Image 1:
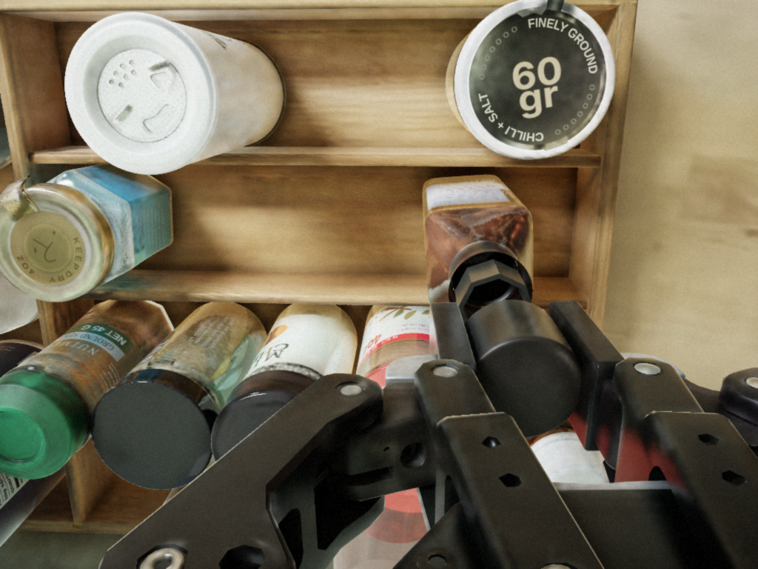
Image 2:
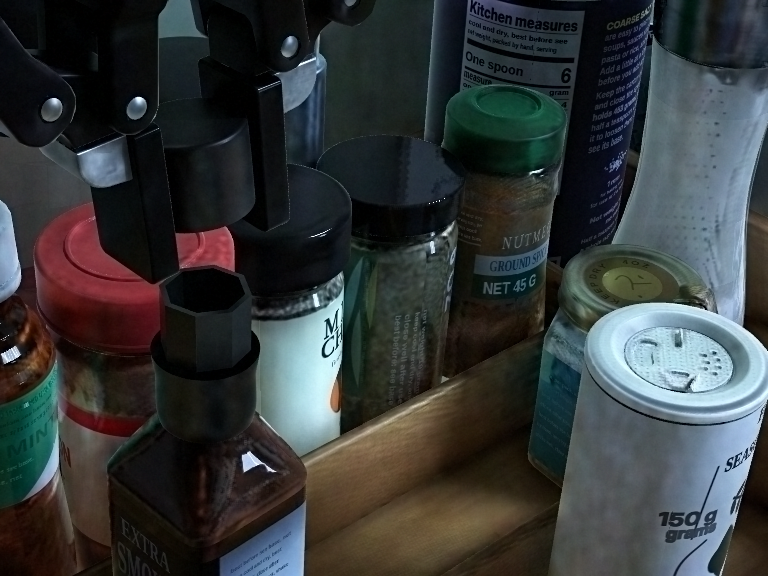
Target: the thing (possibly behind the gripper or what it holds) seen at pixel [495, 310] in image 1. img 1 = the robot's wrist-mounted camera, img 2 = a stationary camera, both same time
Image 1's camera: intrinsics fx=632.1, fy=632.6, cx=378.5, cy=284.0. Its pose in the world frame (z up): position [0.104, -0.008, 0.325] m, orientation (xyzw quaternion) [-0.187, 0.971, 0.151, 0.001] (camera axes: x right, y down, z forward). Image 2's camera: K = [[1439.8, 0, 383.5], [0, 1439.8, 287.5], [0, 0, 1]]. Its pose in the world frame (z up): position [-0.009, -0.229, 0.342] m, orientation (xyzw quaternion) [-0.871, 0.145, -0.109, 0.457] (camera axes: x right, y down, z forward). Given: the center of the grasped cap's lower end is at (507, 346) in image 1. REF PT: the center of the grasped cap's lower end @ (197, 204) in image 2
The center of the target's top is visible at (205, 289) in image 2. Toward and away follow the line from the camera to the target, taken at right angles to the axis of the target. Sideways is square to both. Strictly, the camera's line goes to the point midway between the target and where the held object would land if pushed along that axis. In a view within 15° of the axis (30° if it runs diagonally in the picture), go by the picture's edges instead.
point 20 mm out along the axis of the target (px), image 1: (504, 336)
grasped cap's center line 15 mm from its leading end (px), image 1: (520, 378)
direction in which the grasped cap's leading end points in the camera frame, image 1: [-0.01, -0.40, 0.92]
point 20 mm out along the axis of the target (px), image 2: (204, 215)
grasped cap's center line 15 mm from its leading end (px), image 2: (188, 144)
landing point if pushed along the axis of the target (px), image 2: (199, 286)
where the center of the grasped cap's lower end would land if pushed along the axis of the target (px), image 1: (496, 316)
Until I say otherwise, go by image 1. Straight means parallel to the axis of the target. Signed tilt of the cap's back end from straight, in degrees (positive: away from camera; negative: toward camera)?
+8°
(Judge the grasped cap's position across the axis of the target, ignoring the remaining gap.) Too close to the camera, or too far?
Too far.
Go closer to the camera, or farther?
Closer.
